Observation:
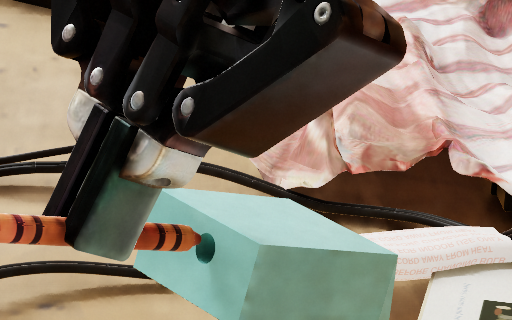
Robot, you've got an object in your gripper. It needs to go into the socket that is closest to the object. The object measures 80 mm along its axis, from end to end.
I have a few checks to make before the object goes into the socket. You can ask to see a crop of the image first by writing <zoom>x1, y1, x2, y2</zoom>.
<zoom>120, 170, 250, 300</zoom>
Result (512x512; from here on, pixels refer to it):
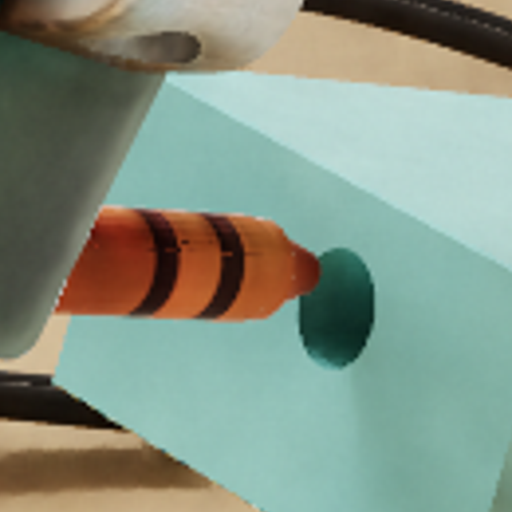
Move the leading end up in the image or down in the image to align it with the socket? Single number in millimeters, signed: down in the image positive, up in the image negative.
+2.6
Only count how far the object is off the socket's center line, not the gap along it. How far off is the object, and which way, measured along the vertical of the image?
2.6 mm toward the top
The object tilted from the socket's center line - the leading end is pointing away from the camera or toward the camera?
Away
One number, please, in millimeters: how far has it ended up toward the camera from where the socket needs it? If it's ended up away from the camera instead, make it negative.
-1.1 mm
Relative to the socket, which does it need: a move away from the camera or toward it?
toward
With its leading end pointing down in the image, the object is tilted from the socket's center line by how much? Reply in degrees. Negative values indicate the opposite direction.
-1
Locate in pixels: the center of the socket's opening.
(336, 309)
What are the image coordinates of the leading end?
(309, 272)
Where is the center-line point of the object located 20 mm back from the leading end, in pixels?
(110, 261)
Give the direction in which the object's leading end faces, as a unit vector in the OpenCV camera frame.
[0.70, 0.07, 0.71]
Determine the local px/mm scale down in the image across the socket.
13.4
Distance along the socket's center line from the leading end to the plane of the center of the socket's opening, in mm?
2.0 mm
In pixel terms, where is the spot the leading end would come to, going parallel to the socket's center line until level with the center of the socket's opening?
(329, 273)
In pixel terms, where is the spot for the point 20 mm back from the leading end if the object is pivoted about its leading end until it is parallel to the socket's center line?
(100, 256)
